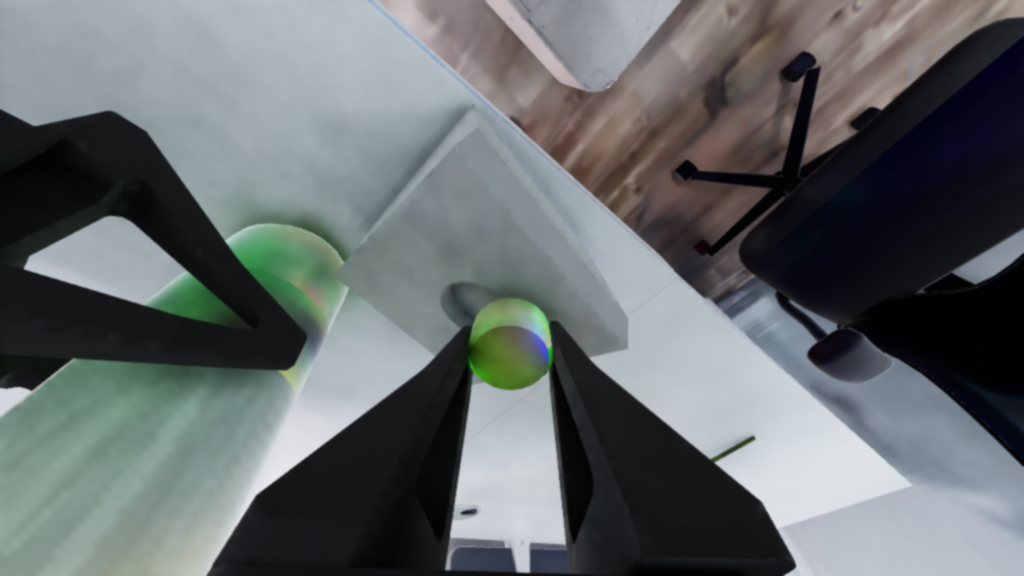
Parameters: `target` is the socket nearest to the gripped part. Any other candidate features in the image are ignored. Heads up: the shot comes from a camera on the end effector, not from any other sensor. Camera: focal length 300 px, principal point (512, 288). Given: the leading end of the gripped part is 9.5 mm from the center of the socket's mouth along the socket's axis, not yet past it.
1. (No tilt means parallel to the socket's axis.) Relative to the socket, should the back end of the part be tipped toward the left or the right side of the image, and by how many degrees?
Toward the left side, 7.5 degrees

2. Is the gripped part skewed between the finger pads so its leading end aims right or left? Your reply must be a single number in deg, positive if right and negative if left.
-0.1

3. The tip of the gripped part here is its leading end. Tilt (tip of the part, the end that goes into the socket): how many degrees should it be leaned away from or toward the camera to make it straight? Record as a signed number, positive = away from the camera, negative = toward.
-23.2°

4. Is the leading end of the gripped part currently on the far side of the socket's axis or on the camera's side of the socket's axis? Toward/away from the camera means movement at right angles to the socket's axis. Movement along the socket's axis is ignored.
camera's side

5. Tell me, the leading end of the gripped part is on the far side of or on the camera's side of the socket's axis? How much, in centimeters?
0.9 cm to the camera's side

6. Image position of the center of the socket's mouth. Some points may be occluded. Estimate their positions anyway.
(476, 311)

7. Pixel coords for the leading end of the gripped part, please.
(511, 332)

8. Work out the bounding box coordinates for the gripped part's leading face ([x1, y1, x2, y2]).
[472, 297, 549, 364]

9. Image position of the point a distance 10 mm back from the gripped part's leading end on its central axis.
(510, 347)

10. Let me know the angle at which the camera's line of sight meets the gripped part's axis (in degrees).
32.3

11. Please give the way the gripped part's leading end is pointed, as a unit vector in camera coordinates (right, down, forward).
[0.02, -0.40, 0.91]

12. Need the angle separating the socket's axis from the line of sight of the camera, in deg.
52.5

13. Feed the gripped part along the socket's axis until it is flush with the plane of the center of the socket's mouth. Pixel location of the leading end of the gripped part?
(517, 315)

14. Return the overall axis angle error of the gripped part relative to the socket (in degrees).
24.3
